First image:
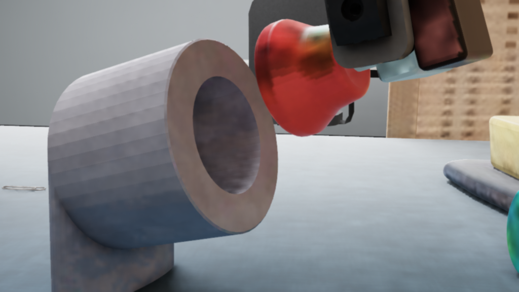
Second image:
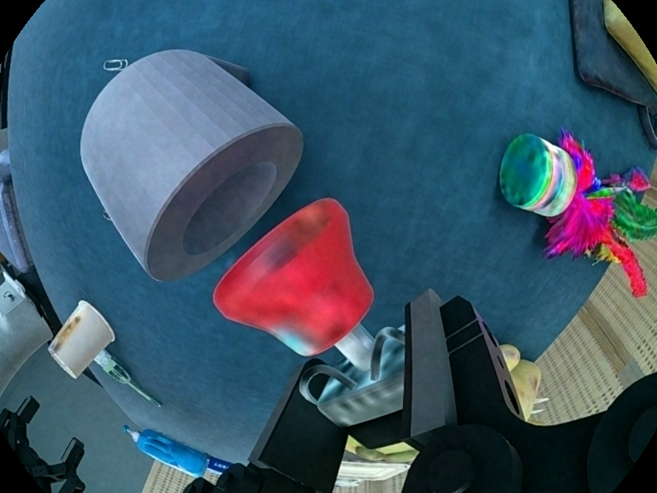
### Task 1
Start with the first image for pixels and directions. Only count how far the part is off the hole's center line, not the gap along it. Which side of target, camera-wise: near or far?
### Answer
Far.
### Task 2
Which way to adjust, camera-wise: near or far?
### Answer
Near.
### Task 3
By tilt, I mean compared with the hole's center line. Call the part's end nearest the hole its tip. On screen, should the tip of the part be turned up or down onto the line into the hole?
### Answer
up
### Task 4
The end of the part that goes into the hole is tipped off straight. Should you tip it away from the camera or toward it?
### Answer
toward
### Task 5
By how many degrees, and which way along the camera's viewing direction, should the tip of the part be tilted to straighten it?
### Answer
4° toward the camera
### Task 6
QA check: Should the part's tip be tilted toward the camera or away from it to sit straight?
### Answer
The tip should be tilted 4° toward the camera.
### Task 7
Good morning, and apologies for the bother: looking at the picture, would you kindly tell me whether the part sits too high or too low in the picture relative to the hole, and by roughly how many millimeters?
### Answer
Too high, by 13.0 mm
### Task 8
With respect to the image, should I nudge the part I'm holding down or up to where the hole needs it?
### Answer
down
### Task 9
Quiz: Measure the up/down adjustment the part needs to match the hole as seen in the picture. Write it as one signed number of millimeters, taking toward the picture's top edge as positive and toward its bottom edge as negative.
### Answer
-13.0 mm
